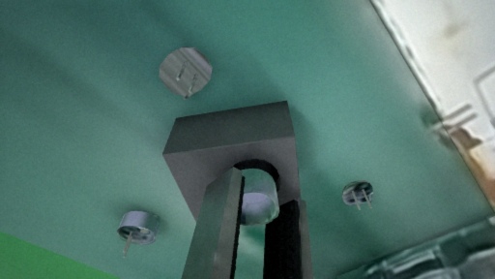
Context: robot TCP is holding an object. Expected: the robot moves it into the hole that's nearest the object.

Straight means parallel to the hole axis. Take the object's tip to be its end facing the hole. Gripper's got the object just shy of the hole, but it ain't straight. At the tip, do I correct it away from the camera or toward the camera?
Away

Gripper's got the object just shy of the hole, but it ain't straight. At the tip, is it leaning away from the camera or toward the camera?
Toward

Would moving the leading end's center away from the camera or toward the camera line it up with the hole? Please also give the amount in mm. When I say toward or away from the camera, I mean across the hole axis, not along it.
Away, 1 mm
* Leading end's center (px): (251, 186)
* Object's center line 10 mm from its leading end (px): (252, 204)
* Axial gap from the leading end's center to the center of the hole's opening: 4 mm
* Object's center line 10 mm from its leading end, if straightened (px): (251, 203)
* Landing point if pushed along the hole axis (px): (251, 180)
